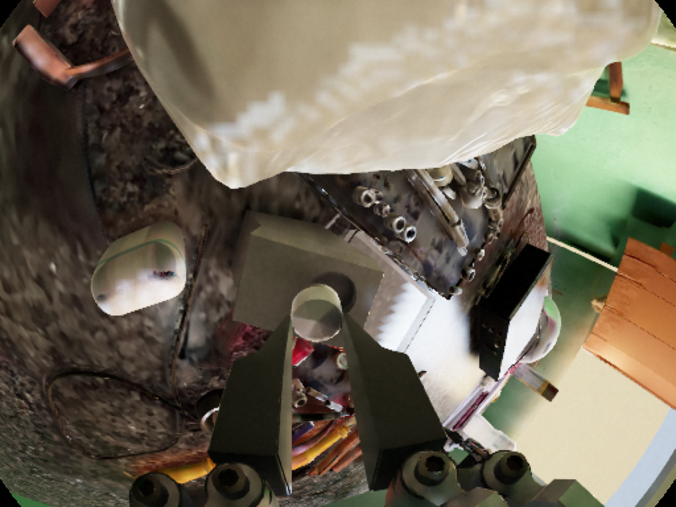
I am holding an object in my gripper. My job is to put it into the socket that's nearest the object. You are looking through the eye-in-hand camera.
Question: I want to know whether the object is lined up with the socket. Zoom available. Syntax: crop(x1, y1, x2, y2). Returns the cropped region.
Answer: crop(240, 210, 390, 360)
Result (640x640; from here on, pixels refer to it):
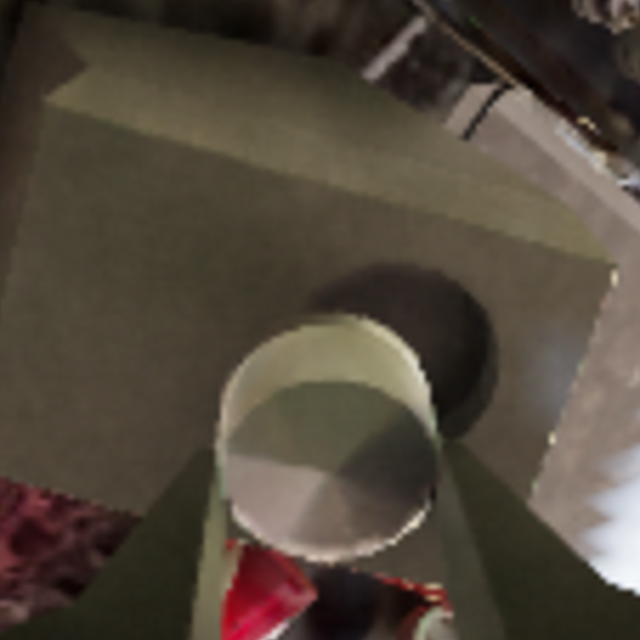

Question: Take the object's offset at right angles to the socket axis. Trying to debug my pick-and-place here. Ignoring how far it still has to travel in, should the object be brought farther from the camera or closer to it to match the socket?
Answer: Farther

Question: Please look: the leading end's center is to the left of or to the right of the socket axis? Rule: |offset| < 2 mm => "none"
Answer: left

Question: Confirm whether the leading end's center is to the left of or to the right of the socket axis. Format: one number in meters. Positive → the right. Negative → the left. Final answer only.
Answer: -0.007

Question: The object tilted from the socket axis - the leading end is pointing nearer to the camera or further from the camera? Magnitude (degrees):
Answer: 4.2° nearer
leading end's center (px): [325, 402]
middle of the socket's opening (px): [391, 366]
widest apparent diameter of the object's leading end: 203 px
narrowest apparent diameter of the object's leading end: 176 px
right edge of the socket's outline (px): [500, 355]
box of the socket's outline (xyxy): [283, 264, 499, 461]
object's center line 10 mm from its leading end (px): [328, 458]
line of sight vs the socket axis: 22.2°
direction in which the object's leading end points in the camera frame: [-0.10, -0.30, 0.95]
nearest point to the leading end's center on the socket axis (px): [404, 441]
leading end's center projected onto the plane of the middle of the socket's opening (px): [323, 331]
